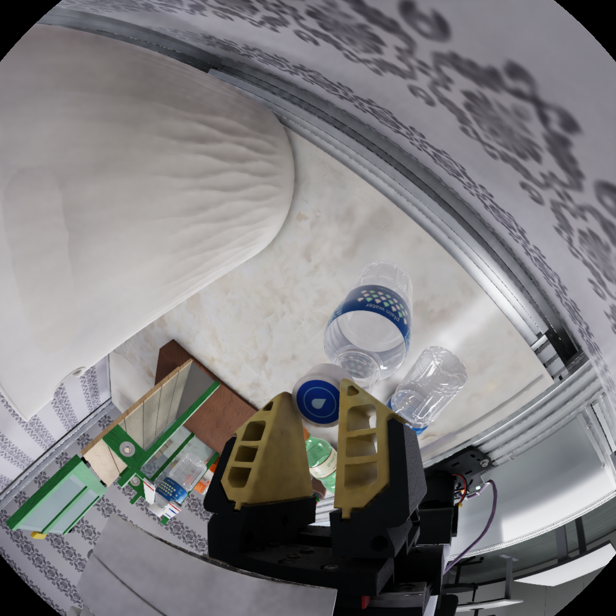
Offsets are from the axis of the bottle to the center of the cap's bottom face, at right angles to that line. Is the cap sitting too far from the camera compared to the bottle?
No
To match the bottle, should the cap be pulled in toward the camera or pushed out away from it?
Pushed out
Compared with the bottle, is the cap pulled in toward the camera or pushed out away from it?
Pulled in
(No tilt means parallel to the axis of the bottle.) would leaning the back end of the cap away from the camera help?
yes
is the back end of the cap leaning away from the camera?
no
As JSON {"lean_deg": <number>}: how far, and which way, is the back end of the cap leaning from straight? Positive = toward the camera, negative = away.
{"lean_deg": 16}
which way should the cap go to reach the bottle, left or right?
right
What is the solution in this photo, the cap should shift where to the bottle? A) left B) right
B
